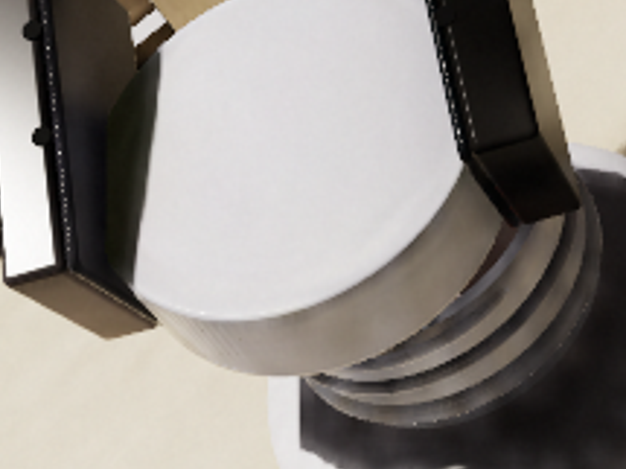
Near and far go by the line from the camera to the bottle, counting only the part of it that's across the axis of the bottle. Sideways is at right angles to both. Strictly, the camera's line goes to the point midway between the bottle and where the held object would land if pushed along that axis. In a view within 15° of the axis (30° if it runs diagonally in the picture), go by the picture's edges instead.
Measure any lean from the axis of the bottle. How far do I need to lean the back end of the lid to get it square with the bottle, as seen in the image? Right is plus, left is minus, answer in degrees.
-2°

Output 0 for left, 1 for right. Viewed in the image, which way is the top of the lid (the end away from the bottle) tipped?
1

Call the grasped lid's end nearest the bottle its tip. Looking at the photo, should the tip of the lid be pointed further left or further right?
It should be pointed further right.

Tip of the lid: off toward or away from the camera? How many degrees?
Away, 8°

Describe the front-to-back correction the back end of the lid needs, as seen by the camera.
Leaning away from the camera

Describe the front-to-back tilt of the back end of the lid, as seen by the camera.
Leaning toward the camera

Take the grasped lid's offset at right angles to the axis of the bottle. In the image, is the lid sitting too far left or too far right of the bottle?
Left

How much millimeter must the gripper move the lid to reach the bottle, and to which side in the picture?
5.3 mm to the right
